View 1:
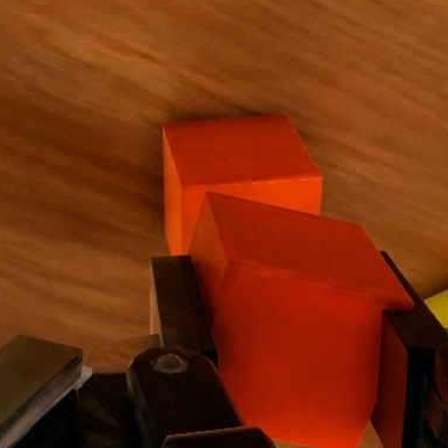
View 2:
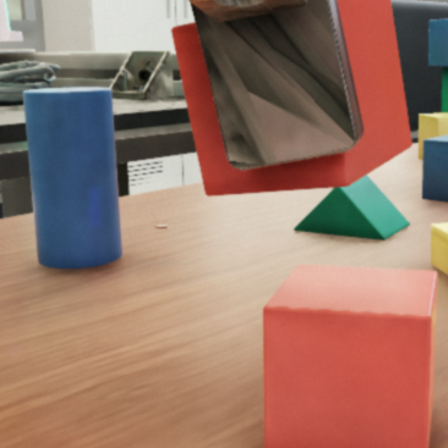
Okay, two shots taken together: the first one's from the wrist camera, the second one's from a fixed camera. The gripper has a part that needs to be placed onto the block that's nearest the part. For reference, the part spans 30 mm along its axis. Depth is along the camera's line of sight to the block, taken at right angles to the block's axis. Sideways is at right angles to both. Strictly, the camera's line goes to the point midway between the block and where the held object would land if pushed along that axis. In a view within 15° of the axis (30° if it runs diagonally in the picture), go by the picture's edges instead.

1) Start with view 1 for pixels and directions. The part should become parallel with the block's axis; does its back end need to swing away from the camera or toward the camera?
Away
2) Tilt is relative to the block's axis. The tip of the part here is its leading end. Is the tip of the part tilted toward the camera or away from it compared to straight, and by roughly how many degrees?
Away from the camera, 9.9°
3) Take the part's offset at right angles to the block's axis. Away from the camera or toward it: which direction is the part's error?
Toward the camera.
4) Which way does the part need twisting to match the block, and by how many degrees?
Counterclockwise, 16.7°
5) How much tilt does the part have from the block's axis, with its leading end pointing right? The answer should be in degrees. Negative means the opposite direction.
0.0
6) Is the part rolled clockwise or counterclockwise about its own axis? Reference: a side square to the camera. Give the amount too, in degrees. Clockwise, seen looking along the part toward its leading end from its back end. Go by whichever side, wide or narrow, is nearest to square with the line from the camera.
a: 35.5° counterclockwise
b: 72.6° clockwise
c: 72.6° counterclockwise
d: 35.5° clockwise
d
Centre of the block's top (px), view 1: x=250, y=242
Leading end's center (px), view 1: x=261, y=276
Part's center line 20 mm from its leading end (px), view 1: x=282, y=330
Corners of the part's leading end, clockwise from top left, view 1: x=205, y=189, x=363, y=224, x=313, y=359, x=164, y=327
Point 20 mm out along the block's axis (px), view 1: x=273, y=299
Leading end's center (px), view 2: x=312, y=171
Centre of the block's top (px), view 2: x=356, y=286
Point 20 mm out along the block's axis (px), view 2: x=356, y=184
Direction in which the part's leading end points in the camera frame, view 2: [0.19, 0.96, 0.21]
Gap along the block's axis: 22.8 mm
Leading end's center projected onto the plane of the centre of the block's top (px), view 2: x=313, y=289
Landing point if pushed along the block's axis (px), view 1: x=236, y=212
